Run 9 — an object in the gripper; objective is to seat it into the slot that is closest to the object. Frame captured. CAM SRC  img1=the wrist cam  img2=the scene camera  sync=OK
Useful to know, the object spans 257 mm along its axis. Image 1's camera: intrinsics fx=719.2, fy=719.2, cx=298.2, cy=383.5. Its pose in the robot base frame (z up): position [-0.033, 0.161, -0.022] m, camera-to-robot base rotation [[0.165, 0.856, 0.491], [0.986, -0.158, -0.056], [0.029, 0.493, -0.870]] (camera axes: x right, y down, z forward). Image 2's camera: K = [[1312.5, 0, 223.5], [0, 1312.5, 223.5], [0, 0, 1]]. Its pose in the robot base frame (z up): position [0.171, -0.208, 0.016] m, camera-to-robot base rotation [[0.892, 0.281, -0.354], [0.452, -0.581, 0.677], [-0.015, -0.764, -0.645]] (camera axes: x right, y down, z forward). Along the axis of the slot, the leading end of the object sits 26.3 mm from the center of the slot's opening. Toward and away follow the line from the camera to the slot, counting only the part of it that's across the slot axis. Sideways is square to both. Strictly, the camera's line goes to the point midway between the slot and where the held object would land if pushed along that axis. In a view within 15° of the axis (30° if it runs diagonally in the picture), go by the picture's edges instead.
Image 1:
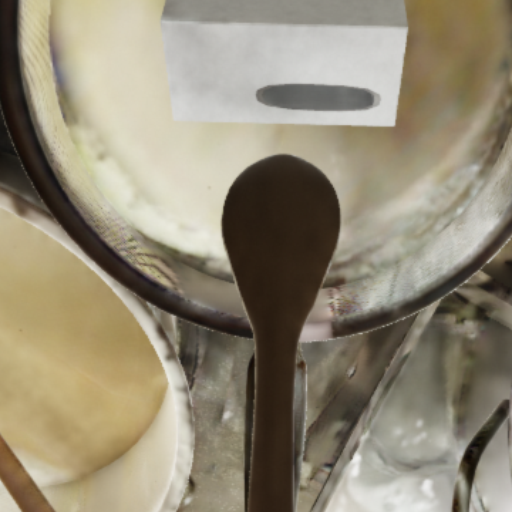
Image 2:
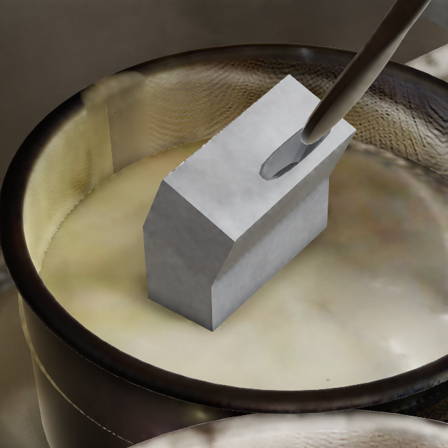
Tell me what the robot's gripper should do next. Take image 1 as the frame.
Swing the object's tail end 5° toward the viewer, pivoting on its leading end. Move the object 11.4 mm to the right and 6.9 mm toward the viewer. Then guide it straight in.
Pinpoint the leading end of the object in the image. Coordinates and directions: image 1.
x=283, y=158
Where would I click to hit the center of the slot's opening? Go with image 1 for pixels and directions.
x=318, y=97
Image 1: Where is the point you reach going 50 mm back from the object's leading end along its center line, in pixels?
x=281, y=269
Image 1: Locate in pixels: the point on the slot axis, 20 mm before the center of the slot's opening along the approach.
x=318, y=130
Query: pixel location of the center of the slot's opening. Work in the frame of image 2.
x=296, y=148
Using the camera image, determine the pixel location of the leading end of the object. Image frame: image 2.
x=315, y=135
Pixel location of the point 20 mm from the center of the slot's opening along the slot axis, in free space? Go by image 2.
x=313, y=117
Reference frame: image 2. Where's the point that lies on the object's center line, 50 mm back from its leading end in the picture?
x=374, y=55
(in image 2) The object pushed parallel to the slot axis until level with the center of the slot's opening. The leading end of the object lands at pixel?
x=292, y=175
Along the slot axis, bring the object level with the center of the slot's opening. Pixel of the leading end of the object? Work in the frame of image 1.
x=285, y=114
